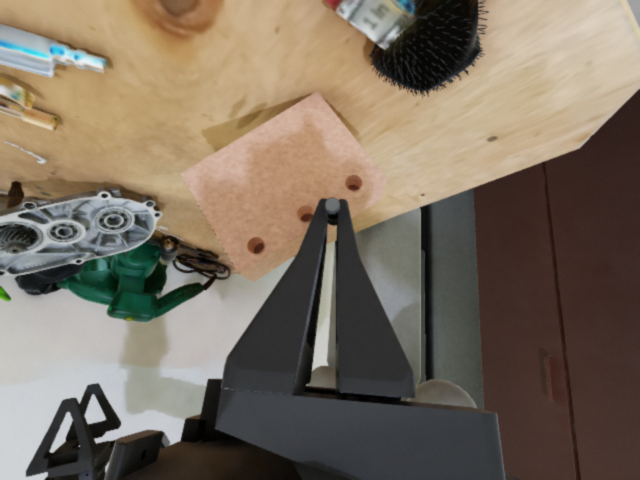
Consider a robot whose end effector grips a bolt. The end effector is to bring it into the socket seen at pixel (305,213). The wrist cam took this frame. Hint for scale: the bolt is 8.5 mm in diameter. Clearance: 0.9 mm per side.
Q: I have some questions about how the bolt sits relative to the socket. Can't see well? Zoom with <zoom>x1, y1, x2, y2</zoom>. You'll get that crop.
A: <zoom>290, 170, 400, 280</zoom>
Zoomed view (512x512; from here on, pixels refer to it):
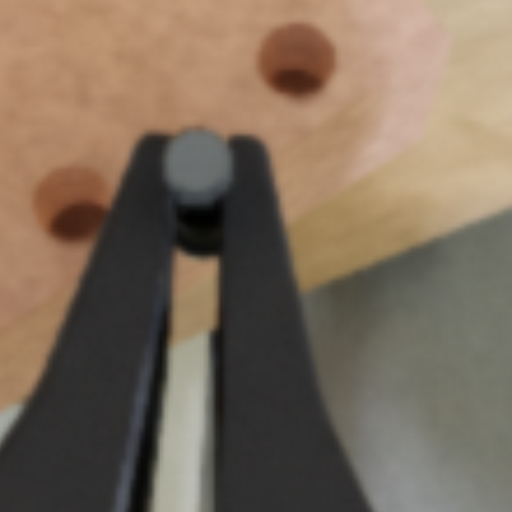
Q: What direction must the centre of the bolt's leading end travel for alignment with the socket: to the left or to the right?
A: Left
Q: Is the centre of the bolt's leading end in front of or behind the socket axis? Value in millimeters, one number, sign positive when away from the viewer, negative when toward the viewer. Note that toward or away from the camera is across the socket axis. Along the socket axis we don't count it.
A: -14.5
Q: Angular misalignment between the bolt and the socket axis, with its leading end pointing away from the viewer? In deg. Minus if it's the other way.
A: 11.4
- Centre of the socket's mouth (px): (72, 202)
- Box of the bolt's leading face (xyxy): [165, 185, 242, 261]
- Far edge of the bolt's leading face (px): (195, 186)
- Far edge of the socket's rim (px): (65, 165)
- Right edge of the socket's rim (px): (112, 194)
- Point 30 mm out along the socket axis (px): (42, 110)
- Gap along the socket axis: 23.6 mm
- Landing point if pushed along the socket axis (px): (208, 283)
